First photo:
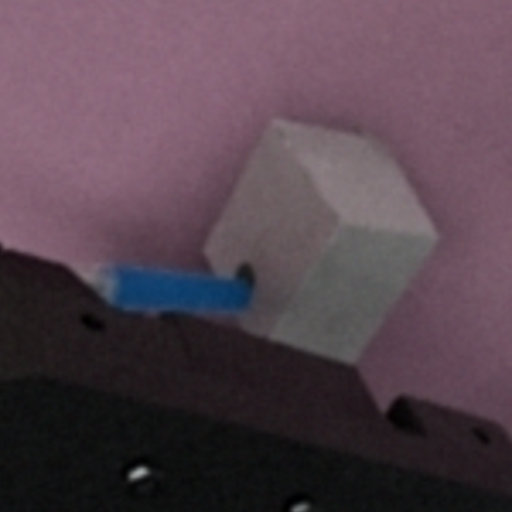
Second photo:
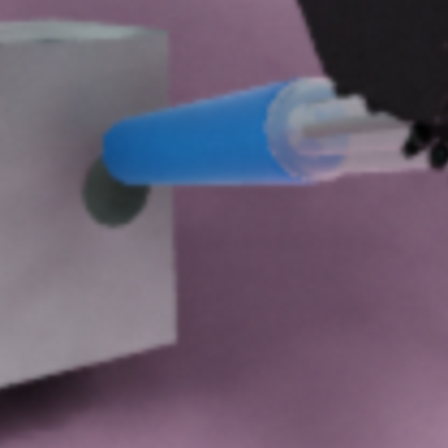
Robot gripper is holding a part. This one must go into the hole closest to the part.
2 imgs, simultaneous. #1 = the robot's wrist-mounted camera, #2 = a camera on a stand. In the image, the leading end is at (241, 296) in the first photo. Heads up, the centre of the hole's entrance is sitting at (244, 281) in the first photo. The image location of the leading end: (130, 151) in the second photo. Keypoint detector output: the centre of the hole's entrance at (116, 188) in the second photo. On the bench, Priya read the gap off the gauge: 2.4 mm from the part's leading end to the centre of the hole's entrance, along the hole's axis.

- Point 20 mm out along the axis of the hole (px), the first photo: (170, 274)
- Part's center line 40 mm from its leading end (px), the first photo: (109, 286)
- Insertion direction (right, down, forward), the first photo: [0.84, 0.11, 0.53]
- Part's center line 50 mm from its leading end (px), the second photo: (365, 123)
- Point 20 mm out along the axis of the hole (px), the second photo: (215, 218)
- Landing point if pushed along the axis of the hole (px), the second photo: (120, 148)
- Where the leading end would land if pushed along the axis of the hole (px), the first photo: (249, 297)
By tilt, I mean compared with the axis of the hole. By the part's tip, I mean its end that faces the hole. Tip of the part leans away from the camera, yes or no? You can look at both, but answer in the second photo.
Yes
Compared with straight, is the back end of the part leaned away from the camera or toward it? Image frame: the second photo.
Toward the camera
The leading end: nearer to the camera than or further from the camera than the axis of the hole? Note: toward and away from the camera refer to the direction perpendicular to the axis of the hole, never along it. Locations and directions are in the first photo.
Nearer
